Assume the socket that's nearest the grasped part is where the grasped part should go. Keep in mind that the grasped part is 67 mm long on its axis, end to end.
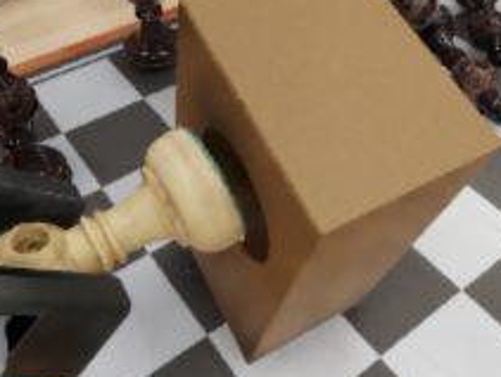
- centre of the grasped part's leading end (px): (214, 181)
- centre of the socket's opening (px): (233, 195)
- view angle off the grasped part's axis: 80 degrees
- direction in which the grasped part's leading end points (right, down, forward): [0.83, -0.45, 0.34]
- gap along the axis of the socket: 3.6 mm
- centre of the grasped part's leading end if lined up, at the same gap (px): (219, 201)
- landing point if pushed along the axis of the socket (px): (228, 175)
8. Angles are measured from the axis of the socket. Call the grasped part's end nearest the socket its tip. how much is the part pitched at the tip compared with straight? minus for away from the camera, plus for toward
+4°
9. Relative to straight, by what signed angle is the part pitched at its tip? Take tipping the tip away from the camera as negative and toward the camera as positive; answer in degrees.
+4°
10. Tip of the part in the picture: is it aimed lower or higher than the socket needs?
higher
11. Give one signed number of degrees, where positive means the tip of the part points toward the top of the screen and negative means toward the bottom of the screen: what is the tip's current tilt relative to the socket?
7
